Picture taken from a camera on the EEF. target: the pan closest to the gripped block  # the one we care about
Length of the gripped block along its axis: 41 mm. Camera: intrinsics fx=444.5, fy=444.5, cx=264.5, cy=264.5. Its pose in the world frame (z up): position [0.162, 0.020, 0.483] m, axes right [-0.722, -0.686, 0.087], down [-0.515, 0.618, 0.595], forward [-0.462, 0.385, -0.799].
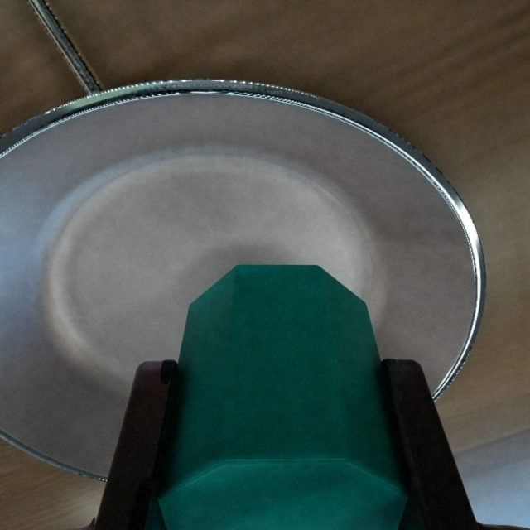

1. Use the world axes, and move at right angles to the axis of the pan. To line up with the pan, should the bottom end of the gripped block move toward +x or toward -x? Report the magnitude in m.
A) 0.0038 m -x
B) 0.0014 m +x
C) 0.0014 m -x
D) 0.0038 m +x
C
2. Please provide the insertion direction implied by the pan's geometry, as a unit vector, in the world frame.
[0.00, 0.00, -1.00]
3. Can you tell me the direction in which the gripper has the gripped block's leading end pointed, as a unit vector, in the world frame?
[-0.04, -0.08, -1.00]
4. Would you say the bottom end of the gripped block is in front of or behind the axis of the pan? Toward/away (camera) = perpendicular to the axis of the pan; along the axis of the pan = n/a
in front
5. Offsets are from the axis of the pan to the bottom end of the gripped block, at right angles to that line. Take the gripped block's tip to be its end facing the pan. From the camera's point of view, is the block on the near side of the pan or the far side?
The near side.
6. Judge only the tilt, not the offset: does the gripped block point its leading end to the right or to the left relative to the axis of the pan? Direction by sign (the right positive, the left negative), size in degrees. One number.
4.9
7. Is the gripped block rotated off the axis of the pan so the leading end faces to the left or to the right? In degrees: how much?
right, 4.9°
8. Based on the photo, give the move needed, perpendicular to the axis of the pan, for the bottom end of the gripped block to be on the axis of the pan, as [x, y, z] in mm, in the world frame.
[-1.4, 21.8, 0.0]
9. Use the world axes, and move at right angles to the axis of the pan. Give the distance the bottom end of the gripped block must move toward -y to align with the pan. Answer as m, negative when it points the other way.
-0.0218
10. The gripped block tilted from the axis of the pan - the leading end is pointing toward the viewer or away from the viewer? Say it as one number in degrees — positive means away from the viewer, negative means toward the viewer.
-1.5
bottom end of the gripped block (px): (277, 326)
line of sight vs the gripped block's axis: 46.2°
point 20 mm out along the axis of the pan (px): (219, 428)
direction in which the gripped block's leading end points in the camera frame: [0.00, -0.62, 0.79]
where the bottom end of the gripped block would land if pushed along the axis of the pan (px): (274, 307)
